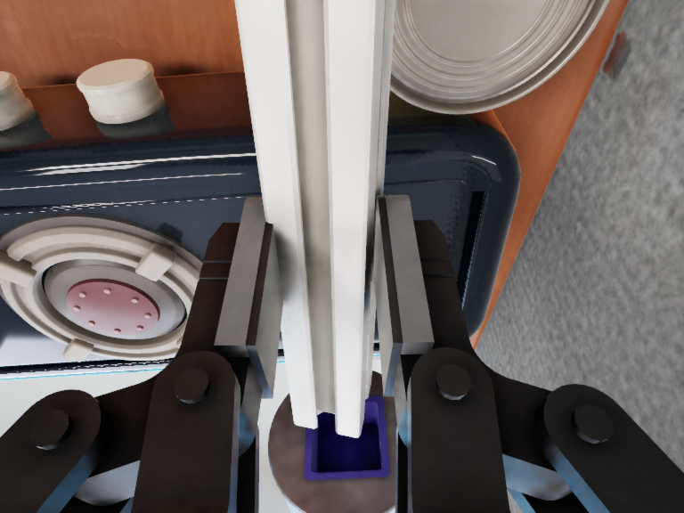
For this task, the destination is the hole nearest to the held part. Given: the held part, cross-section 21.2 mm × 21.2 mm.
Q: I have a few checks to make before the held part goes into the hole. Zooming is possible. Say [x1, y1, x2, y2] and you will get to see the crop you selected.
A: [160, 183, 490, 513]
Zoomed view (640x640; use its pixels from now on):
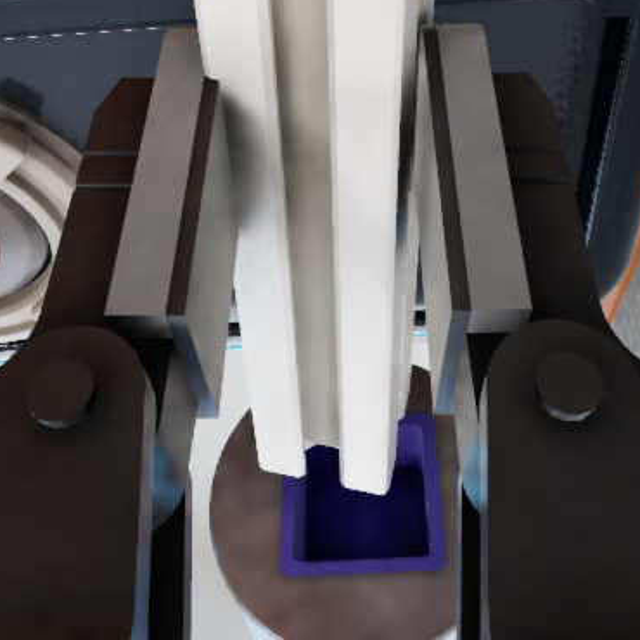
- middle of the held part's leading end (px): (337, 423)
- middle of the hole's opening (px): (360, 489)
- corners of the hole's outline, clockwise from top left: (295, 430), (421, 423), (432, 556), (292, 562)
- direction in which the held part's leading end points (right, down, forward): [0.01, 0.77, 0.63]
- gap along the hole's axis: 10.2 mm
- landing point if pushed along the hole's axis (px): (341, 450)
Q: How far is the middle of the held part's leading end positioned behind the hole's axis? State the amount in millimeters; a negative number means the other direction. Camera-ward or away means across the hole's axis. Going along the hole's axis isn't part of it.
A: 7.3
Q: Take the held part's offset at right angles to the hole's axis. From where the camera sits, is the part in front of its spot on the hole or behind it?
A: behind
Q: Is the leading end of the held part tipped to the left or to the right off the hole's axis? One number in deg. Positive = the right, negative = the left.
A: -4
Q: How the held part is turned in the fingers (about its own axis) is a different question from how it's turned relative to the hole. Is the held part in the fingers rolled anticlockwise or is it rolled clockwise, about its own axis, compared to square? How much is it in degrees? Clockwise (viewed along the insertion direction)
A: clockwise, 13 deg
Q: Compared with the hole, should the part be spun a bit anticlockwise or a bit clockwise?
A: anticlockwise
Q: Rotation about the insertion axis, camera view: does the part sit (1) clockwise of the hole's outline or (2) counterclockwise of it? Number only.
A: 1
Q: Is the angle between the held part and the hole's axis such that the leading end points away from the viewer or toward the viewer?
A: toward
